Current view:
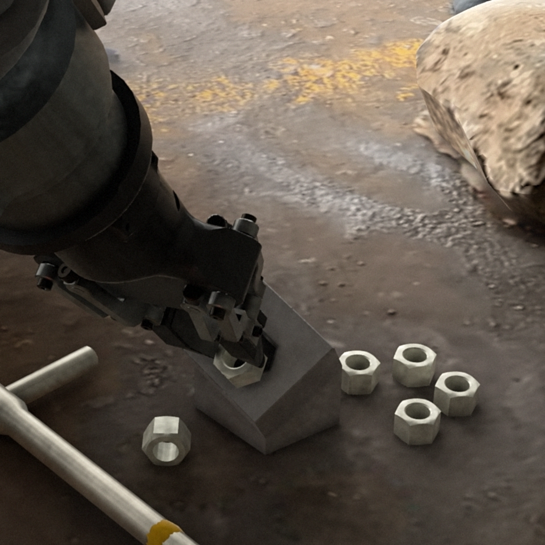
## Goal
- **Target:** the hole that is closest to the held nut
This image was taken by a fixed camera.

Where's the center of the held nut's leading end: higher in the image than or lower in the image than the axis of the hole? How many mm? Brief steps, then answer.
Leading end at (245, 366), hole at (252, 353)
Gap along the axis ≈ 5.5 mm
Pushed straight in, it lands at (248, 370)
Its miss has a component of 17.1 px toward the bottom of the picture
Scale that way ≈ 2.03 px/mm
Offset = 17.1 / 2.03 = 8.4 mm
Answer: 8.4 mm lower
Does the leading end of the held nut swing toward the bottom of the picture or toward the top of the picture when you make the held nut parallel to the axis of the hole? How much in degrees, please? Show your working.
Leading end at (245, 366)
10 mm back along its center line: (238, 358)
If it were straight, that would be at (241, 359)
The difference has a component of 1.2 px toward the top of the picture
At about 2.08 px/mm, that's 1.2 / 2.08 = 0.6 mm
Its tail end leans asin(0.6 / 10) = 3° that way, so its leading end points toward the bottom of the picture
Answer: 3° up
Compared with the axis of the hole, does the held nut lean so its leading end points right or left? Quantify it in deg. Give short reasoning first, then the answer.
Leading end at (245, 366)
10 mm back along its center line: (238, 358)
If it were straight, that would be at (241, 359)
The difference has a component of 2.7 px left
At about 2.16 px/mm, that's 2.7 / 2.16 = 1.2 mm
Its tail end leans asin(1.2 / 10) = 7° that way, so its leading end points right
Answer: 7° right
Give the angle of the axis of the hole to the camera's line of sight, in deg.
23
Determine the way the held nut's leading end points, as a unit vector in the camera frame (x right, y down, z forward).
[0.31, 0.42, 0.85]
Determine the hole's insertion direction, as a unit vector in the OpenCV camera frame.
[0.19, 0.38, 0.90]
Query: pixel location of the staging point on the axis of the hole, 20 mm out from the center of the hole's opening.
(243, 338)
